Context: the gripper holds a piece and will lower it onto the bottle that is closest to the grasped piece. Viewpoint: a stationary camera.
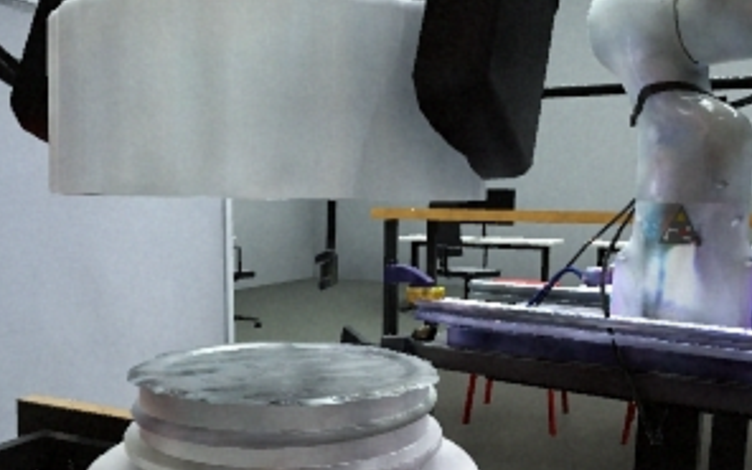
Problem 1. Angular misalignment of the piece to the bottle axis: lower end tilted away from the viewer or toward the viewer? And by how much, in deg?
away, 1°

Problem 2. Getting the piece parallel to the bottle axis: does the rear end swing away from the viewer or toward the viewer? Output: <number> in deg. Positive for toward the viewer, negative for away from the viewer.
-1
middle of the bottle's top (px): (287, 363)
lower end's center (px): (276, 196)
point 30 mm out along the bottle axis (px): (288, 135)
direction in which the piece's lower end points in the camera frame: [-0.02, 0.99, 0.14]
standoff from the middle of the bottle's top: 22 mm
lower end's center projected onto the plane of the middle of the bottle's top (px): (275, 371)
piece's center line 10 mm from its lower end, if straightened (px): (276, 113)
